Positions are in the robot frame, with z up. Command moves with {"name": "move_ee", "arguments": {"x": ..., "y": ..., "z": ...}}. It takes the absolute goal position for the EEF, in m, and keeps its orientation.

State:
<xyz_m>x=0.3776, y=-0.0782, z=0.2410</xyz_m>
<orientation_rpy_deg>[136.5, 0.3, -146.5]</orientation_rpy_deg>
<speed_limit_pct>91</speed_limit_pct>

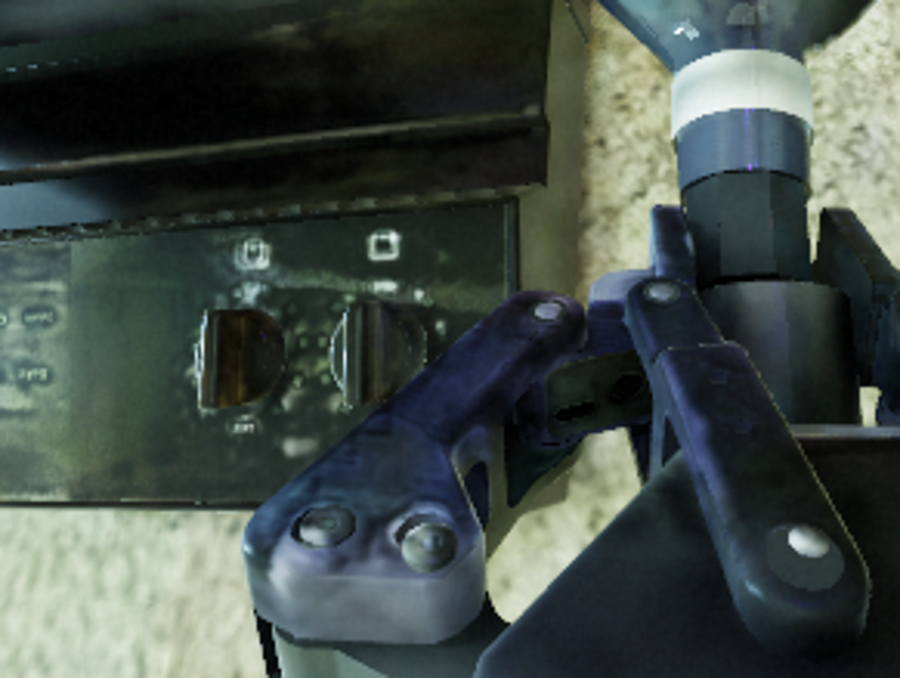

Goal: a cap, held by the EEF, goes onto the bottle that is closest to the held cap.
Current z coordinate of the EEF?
0.2410
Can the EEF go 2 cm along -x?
{"name": "move_ee", "arguments": {"x": 0.3576, "y": -0.0782, "z": 0.2410}}
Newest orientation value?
[136.5, 0.3, -146.5]
